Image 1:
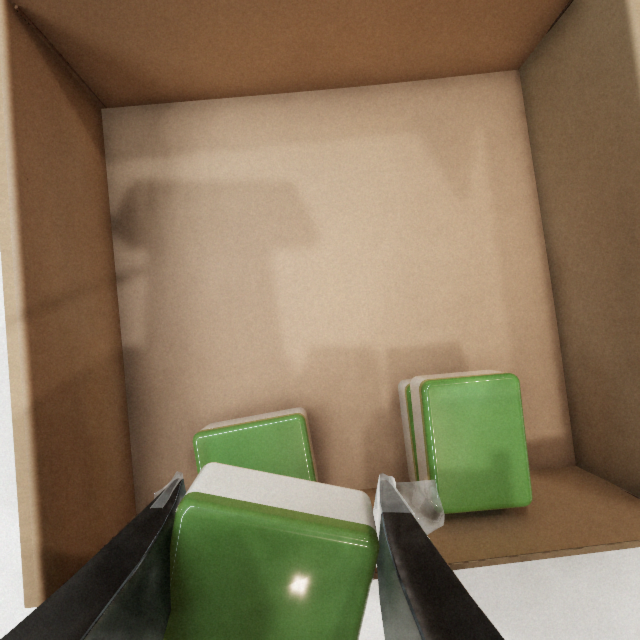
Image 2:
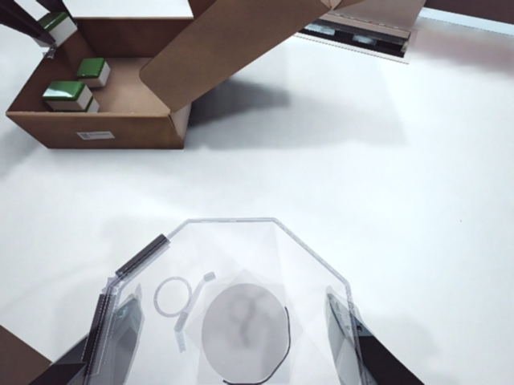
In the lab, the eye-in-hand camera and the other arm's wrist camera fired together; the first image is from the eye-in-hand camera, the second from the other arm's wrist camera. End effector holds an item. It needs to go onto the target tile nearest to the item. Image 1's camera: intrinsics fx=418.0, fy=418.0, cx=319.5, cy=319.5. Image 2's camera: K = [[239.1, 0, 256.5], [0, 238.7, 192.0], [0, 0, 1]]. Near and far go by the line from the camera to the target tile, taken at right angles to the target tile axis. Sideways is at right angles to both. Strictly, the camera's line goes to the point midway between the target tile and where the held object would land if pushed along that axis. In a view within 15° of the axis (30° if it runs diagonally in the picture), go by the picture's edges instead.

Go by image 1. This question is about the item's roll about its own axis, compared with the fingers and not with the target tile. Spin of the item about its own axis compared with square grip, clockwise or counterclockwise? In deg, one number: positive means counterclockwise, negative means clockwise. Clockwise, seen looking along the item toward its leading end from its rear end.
-12
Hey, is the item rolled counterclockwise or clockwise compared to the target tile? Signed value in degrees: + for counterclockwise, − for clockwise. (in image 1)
-21
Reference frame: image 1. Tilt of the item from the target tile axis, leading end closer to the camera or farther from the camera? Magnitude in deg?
closer, 9 deg
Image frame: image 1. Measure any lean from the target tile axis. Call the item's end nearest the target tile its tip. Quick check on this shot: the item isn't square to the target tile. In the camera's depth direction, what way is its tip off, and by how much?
Toward the camera, 9°
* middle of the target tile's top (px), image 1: (254, 467)
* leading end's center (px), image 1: (277, 531)
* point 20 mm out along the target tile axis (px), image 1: (244, 485)
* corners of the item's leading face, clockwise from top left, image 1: (206, 457), (370, 489), (345, 602), (186, 572)
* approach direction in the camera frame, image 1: [0.00, 0.05, 1.00]
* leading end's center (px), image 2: (60, 38)
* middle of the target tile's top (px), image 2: (89, 66)
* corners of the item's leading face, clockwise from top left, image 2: (40, 48), (62, 29), (79, 29), (57, 48)
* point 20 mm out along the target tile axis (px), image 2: (80, 53)
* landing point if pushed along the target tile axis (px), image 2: (83, 71)
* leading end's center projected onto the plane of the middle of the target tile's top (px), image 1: (289, 474)
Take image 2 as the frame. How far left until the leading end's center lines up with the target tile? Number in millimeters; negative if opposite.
-11.2
